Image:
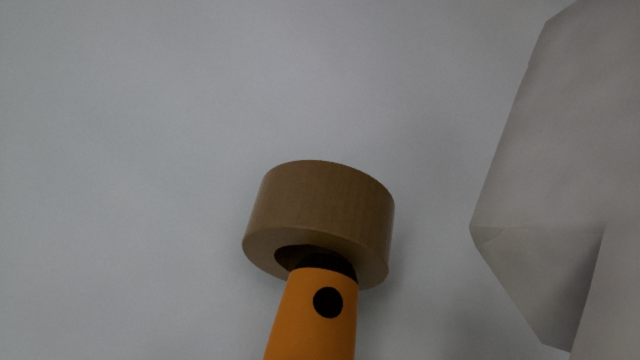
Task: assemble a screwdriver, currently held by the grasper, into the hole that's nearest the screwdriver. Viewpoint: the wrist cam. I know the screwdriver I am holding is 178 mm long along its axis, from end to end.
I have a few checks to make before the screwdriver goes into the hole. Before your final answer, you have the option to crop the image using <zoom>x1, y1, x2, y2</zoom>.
<zoom>240, 150, 450, 360</zoom>
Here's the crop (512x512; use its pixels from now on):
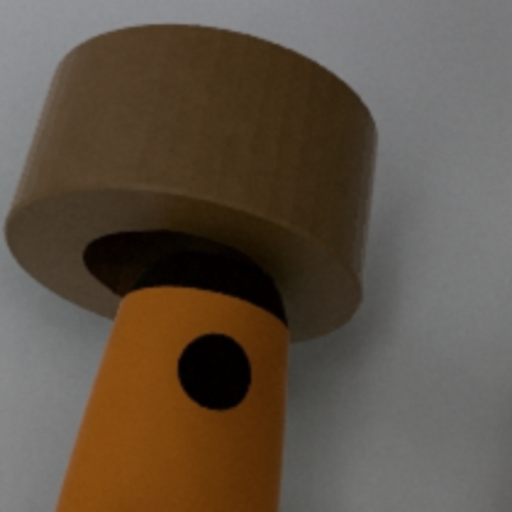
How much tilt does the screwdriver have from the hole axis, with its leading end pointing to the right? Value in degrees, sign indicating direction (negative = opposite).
0
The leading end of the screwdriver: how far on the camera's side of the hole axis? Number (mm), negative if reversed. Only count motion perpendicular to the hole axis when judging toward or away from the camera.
5.8
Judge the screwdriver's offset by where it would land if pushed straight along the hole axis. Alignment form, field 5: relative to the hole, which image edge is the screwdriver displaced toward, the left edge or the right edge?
Right edge
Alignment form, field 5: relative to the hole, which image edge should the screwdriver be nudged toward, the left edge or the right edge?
Left edge
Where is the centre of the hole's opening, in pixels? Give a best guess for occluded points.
(179, 277)
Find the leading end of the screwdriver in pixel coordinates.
(212, 277)
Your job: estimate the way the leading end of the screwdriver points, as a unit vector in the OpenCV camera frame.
[0.19, -0.81, 0.55]
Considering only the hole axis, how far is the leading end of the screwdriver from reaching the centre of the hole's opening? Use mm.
1.5 mm
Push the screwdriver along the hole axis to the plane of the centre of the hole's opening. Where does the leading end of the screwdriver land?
(214, 267)
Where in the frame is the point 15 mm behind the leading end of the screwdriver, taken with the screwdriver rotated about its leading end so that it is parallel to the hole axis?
(191, 388)
